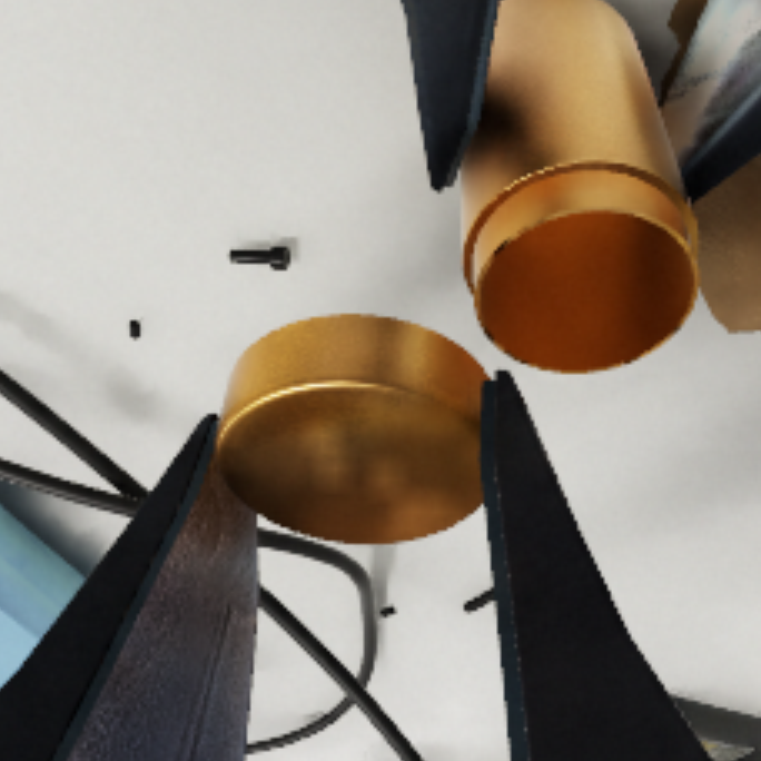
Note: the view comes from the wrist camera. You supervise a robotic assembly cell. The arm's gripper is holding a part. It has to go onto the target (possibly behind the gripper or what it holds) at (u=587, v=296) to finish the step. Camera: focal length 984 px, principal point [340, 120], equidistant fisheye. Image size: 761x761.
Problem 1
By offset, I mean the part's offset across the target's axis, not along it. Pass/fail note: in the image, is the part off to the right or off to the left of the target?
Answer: Off to the left

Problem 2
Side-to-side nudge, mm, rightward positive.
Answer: 29 mm

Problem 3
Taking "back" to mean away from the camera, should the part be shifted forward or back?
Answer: forward

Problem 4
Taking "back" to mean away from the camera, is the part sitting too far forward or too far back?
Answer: too far back
